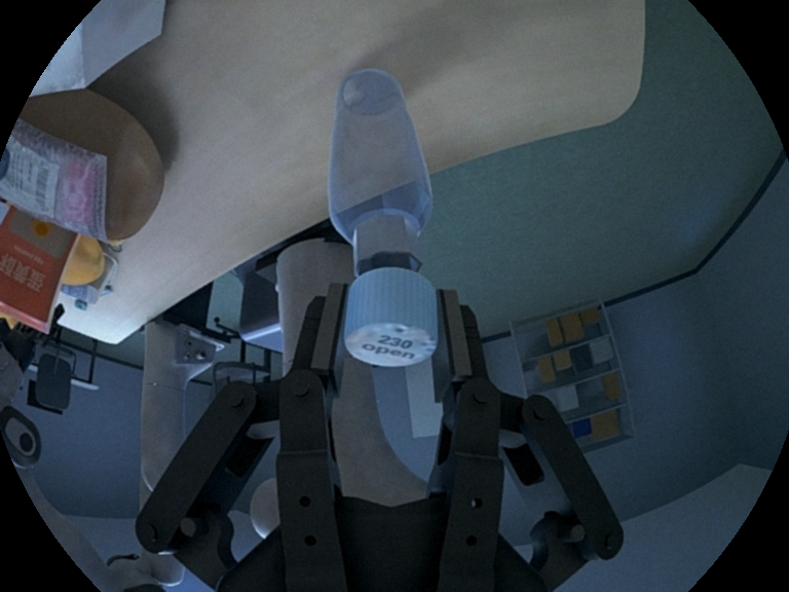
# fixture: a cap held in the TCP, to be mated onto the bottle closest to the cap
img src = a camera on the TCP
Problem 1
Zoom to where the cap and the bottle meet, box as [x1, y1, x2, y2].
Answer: [290, 200, 440, 350]
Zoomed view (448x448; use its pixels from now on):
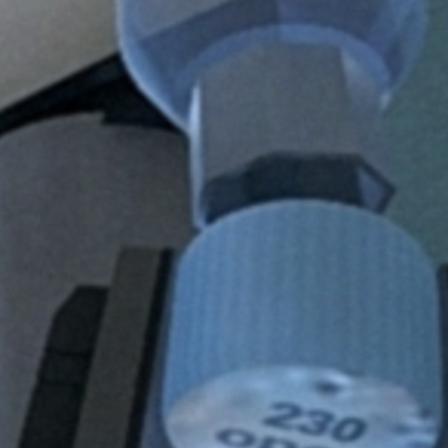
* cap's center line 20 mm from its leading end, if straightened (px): (323, 436)
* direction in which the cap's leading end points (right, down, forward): [0.02, -0.78, 0.63]
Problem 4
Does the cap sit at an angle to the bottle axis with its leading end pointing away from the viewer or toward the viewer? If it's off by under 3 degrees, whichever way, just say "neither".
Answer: away
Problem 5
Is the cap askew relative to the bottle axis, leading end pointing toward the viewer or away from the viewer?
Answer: away
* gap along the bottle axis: 12.7 mm
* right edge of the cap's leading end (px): (436, 284)
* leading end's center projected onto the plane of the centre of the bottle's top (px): (296, 204)
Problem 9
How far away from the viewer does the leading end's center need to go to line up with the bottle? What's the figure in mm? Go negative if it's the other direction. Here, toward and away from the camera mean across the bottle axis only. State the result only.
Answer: 0.6
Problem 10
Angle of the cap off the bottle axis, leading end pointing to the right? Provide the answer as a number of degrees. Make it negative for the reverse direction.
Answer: 7
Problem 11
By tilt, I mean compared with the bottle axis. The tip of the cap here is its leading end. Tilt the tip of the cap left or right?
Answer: Left
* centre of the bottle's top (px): (294, 207)
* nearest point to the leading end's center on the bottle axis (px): (303, 290)
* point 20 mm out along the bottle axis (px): (309, 342)
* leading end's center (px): (305, 288)
